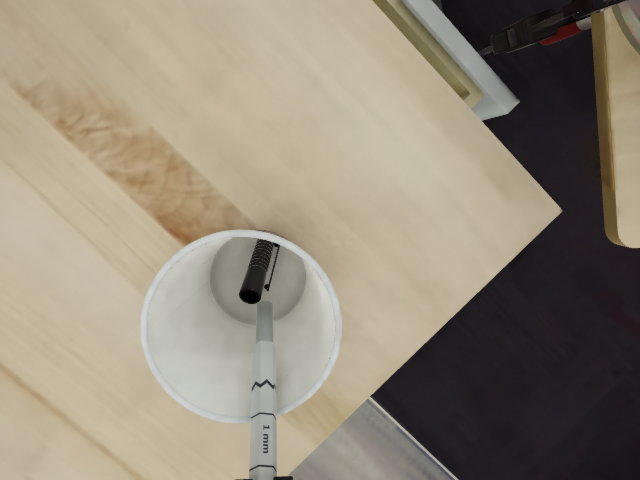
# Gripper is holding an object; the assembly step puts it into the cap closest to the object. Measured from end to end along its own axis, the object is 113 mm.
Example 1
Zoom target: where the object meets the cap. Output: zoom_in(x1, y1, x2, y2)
zoom_in(230, 270, 330, 370)
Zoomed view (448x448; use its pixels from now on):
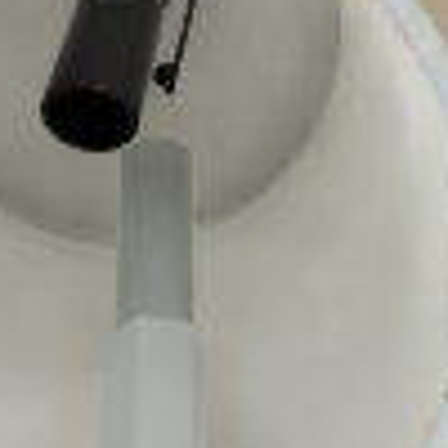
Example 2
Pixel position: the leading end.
[156, 163]
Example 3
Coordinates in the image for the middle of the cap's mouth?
[89, 119]
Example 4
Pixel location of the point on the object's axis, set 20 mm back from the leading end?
[154, 297]
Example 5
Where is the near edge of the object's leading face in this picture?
[163, 138]
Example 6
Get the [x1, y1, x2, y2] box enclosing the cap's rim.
[47, 89, 130, 147]
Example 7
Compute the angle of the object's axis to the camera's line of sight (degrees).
48
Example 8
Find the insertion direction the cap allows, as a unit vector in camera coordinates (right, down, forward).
[0.10, -0.64, 0.76]
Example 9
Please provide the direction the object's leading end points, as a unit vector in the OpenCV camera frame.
[-0.08, -0.65, 0.76]
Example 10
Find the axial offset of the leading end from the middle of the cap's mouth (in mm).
6
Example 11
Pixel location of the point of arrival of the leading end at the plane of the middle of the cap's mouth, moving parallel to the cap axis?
[166, 125]
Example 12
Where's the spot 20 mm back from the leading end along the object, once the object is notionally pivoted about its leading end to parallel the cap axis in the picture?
[123, 295]
